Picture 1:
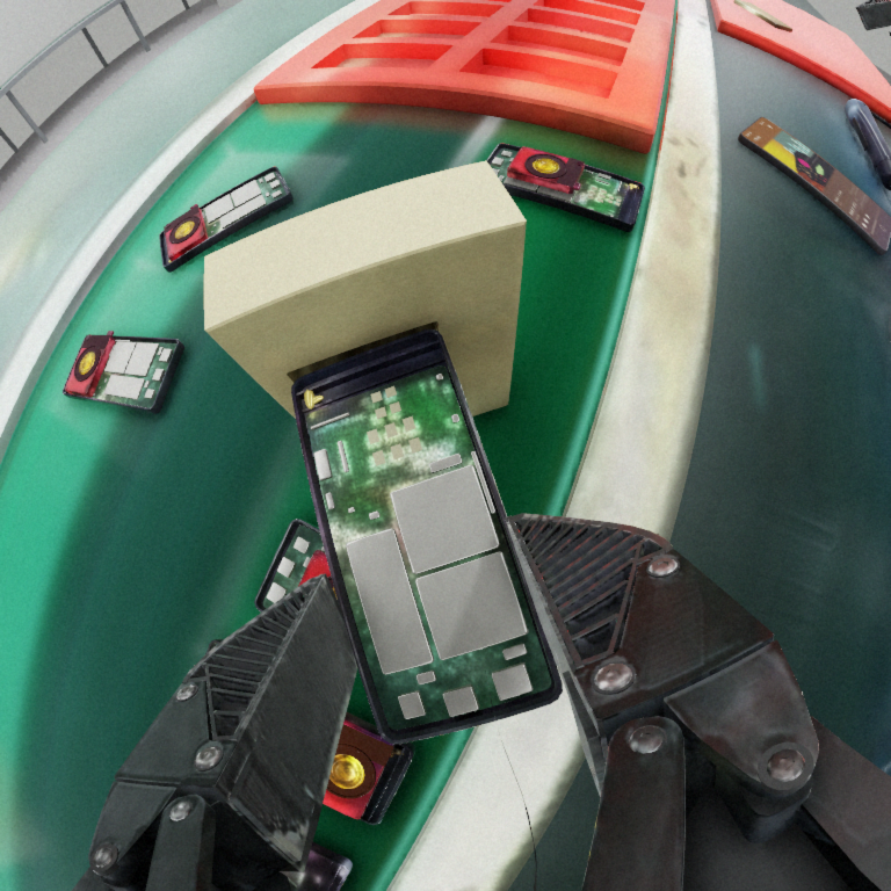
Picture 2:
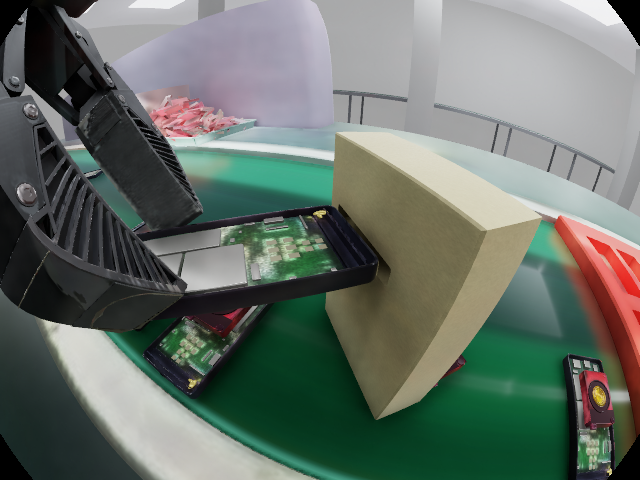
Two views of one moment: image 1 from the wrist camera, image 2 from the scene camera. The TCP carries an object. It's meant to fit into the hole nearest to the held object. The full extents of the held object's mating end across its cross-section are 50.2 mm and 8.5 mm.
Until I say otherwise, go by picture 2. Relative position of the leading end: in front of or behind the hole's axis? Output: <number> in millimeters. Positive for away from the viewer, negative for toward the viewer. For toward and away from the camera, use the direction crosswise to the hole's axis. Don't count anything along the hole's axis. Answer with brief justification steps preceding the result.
Picture 2: leading end at (353, 236), hole at (359, 239)
Picture 1: leading end at (364, 358), hole at (363, 353)
Let g be the gap along the axis, d the offset away from picture 2's camera, and s the offset downward in picture 2
s ≈ -1.7 mm
In picture 2 it looks 2.3 mm out along the axis: 0.91 g + 0.41 d = 2.3
In picture 1 it looks 0.0 mm across the axis (right is positive): -0.73 d + 0.69 s = 0.0
Solving: g = 3.3 mm, d = -1.6 mm
Final answer: -1.6
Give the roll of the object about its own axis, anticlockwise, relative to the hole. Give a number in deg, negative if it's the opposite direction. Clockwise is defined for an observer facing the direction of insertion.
3
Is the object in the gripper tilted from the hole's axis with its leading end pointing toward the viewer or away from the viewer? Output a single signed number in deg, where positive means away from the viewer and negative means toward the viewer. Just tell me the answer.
0
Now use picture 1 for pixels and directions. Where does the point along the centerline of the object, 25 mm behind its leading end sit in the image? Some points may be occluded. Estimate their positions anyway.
(384, 428)
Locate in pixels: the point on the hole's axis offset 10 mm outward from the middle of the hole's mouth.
(370, 379)
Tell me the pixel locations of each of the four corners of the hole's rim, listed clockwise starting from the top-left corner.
(285, 373), (437, 320), (440, 336), (296, 385)
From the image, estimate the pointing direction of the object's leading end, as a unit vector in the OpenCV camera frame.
[-0.30, -0.90, 0.31]
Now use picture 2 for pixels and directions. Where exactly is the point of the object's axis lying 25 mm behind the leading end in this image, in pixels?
(293, 246)
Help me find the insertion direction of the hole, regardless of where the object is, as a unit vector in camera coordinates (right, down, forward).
[0.95, -0.15, 0.26]
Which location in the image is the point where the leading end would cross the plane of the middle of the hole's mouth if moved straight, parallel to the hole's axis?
(360, 235)
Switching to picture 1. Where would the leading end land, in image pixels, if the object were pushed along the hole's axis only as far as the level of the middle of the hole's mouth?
(362, 349)
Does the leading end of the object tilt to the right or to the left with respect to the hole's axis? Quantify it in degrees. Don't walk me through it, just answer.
0°
